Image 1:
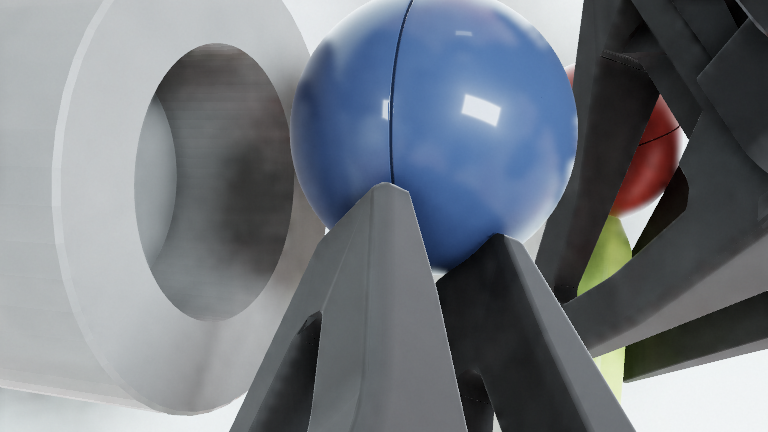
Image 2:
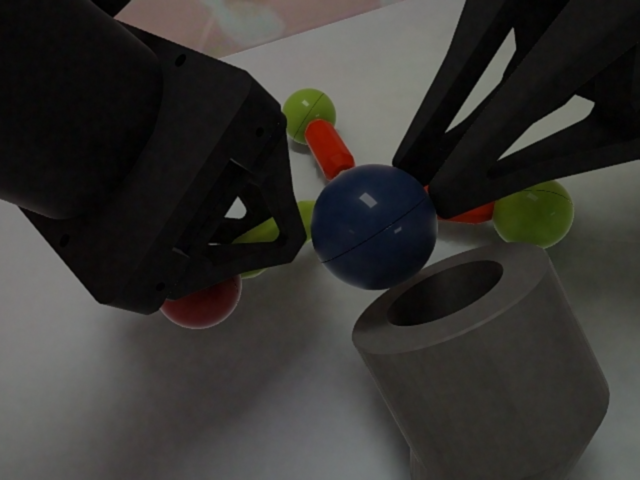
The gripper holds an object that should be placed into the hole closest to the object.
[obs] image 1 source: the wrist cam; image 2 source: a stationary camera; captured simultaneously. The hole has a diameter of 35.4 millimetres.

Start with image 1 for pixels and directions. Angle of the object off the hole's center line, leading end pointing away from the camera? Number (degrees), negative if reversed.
-7

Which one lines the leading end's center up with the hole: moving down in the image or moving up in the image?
down

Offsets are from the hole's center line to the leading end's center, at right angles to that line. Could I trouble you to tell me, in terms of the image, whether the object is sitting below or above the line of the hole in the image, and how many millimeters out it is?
Above, 7 mm

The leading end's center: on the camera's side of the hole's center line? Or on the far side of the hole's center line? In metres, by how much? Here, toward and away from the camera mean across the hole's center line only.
far side, 0.004 m

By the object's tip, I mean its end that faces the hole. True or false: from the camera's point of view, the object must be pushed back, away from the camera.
False
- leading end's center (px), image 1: [301, 132]
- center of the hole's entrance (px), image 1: [224, 183]
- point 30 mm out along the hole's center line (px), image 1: [444, 191]
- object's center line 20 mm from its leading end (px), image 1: [453, 132]
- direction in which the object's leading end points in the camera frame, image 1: [-0.95, -0.03, 0.30]
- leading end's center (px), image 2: [406, 279]
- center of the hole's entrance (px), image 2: [442, 291]
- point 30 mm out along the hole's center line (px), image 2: [395, 198]
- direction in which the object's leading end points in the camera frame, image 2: [0.55, 0.83, 0.07]
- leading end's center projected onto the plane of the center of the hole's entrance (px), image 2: [420, 305]
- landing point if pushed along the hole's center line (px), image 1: [243, 132]

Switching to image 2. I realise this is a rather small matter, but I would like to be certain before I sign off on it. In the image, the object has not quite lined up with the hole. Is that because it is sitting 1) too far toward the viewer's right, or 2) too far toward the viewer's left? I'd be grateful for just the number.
2

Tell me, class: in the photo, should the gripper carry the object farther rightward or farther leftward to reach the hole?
It should carry it farther rightward.
